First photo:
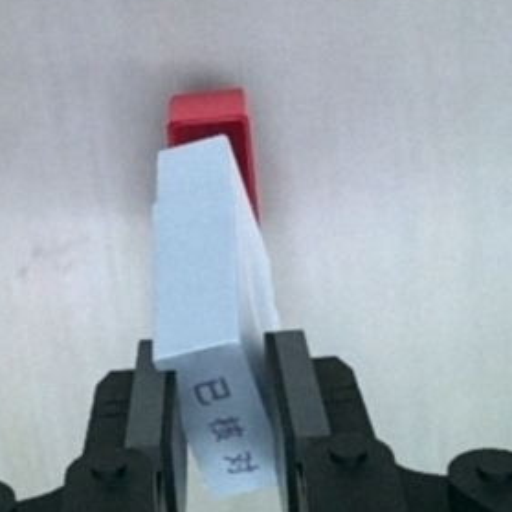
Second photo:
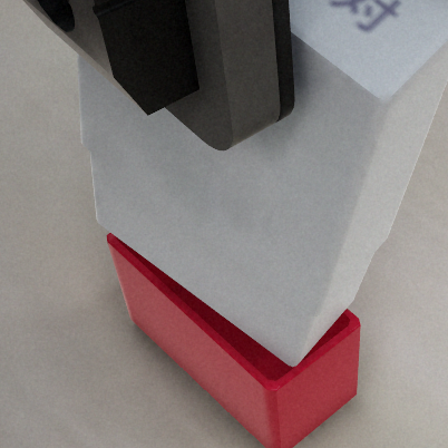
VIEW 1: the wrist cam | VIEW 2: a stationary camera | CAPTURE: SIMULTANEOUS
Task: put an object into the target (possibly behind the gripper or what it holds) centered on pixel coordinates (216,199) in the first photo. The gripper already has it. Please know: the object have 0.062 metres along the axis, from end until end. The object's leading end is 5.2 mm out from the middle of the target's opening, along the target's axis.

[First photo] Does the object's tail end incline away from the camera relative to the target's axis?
Yes
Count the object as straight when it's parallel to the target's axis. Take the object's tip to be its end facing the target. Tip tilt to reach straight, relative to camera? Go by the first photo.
13° away from the camera.
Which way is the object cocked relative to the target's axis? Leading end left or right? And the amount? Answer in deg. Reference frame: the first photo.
Left, 1°
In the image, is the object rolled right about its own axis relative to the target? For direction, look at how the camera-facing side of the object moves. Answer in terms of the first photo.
No
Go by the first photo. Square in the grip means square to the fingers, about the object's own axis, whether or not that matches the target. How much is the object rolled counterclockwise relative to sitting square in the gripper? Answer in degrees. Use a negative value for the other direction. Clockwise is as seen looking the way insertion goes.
13
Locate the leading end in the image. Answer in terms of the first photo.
[215, 208]
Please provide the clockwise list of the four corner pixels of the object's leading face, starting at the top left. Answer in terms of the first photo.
[156, 152], [226, 133], [270, 262], [204, 278]
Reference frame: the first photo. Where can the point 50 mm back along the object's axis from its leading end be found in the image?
[222, 372]
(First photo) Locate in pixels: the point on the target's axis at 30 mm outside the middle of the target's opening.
[217, 255]
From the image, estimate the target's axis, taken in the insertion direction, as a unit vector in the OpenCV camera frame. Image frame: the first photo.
[0.04, -0.29, 0.96]
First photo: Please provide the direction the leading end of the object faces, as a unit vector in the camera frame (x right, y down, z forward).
[0.02, -0.50, 0.87]
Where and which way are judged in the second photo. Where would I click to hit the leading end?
[229, 259]
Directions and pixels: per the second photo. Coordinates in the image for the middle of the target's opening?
[232, 278]
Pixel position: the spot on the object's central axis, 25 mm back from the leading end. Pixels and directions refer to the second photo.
[243, 165]
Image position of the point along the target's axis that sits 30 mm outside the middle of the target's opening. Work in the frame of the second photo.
[213, 134]
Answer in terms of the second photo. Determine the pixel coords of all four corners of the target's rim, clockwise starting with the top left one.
[111, 236], [197, 184], [355, 321], [272, 385]
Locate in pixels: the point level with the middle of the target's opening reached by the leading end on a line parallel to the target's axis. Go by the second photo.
[232, 280]
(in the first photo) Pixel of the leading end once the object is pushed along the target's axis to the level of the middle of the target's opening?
[214, 200]
